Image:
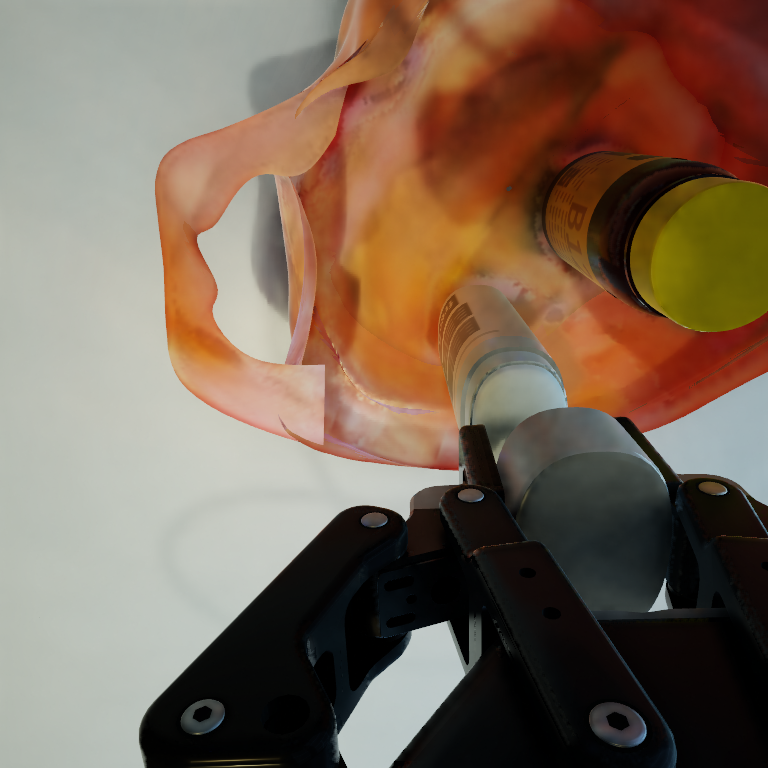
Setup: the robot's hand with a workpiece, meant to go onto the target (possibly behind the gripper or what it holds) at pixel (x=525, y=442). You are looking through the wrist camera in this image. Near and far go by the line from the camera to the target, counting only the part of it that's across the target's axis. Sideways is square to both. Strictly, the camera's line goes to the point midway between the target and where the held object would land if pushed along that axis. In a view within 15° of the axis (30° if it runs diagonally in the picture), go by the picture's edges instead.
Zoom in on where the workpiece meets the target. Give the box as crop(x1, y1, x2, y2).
crop(370, 400, 680, 710)
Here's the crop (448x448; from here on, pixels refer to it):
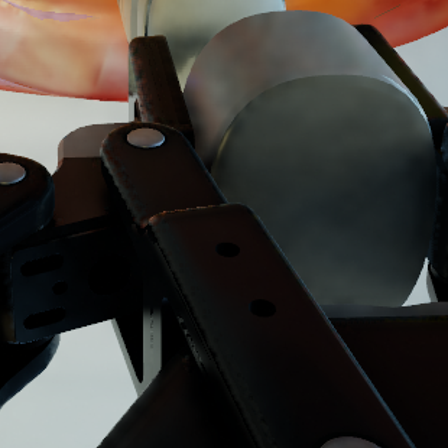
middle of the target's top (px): [224, 61]
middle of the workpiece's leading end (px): [279, 141]
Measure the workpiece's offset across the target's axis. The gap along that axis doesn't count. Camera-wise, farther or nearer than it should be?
Nearer
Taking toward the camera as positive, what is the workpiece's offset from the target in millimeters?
3.1 mm
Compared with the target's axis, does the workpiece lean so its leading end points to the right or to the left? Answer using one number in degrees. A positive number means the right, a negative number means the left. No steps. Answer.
0.0
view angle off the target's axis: 28.5°
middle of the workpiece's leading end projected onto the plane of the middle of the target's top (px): [229, 43]
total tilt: 0.9°
